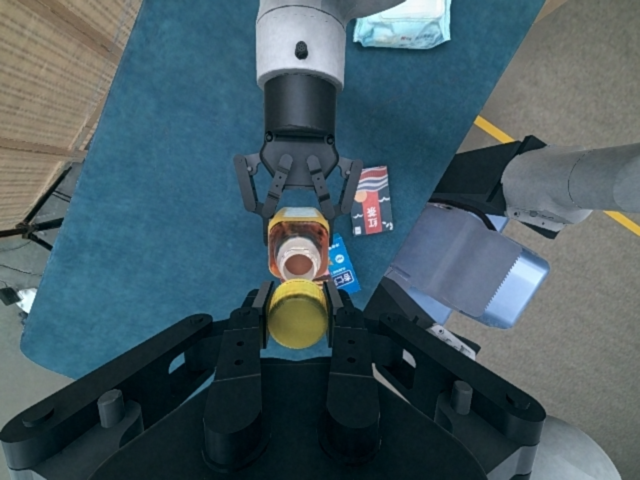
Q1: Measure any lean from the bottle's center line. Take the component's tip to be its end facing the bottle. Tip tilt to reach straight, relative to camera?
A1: 4° away from the camera.
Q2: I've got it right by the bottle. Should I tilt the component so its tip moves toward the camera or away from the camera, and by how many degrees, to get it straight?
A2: Tip away from the camera, 4°
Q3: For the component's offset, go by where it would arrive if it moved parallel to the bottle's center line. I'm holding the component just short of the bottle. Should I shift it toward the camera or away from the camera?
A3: I should shift it toward the camera.
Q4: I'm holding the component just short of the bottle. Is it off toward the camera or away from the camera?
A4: It's off away from the camera.
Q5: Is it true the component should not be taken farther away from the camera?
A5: Yes
